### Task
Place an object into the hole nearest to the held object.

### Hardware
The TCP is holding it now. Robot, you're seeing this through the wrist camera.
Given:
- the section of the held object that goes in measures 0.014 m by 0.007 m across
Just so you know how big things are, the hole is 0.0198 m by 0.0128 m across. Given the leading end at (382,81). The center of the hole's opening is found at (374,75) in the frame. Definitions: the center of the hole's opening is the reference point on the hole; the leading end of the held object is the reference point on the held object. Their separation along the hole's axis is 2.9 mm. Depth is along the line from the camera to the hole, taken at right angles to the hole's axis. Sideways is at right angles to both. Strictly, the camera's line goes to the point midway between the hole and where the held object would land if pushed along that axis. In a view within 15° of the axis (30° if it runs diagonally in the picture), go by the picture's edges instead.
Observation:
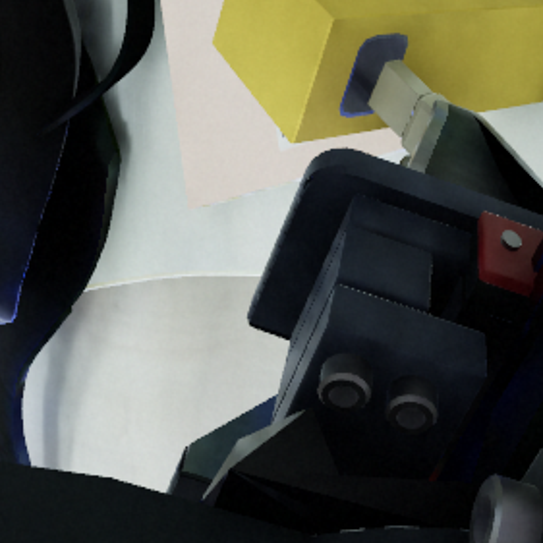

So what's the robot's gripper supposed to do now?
Swing the object's back end 8.8 deg toward the viewer, pivoting on its leading end. Then slide it straight in.
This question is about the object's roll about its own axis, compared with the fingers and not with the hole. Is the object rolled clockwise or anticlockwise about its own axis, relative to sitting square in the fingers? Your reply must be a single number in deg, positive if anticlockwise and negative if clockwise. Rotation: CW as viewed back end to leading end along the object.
0.6
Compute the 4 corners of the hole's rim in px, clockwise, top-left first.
(364,39), (409,36), (383,108), (338,115)
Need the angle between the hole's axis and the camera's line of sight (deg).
51.0 deg
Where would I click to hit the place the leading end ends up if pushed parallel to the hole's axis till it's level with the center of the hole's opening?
(375,74)
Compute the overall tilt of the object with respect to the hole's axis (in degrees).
8.8 deg
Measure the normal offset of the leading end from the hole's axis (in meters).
0.0005 m
